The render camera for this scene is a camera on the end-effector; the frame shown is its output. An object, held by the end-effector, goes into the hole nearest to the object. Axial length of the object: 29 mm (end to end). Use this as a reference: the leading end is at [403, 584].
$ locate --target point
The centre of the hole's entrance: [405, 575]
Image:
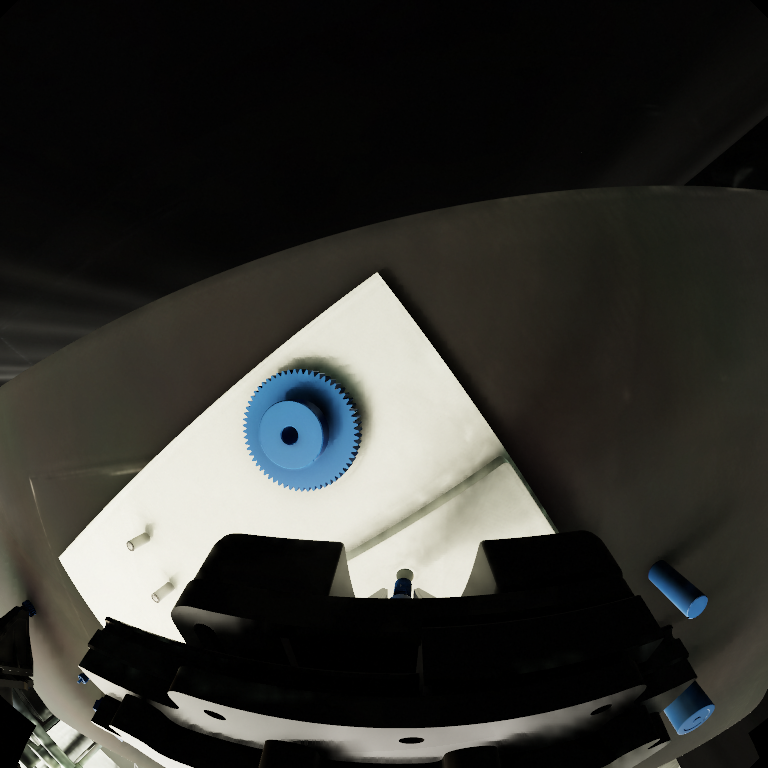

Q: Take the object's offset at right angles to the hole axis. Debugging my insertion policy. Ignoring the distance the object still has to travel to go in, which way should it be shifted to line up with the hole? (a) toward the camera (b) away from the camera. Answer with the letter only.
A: b

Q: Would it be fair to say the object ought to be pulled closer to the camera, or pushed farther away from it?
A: pushed

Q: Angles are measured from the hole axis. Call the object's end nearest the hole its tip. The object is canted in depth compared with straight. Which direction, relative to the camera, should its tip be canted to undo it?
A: Toward the camera

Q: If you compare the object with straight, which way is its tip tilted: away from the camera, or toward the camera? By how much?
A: Away from the camera, 5 degrees

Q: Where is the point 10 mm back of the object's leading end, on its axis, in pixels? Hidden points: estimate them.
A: [402, 594]

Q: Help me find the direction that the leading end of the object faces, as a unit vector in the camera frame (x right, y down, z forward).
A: [0.10, 0.05, 0.99]

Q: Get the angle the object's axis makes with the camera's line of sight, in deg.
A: 28°

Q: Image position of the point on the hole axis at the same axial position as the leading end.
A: [403, 588]

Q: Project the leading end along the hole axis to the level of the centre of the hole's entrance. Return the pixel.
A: [405, 572]
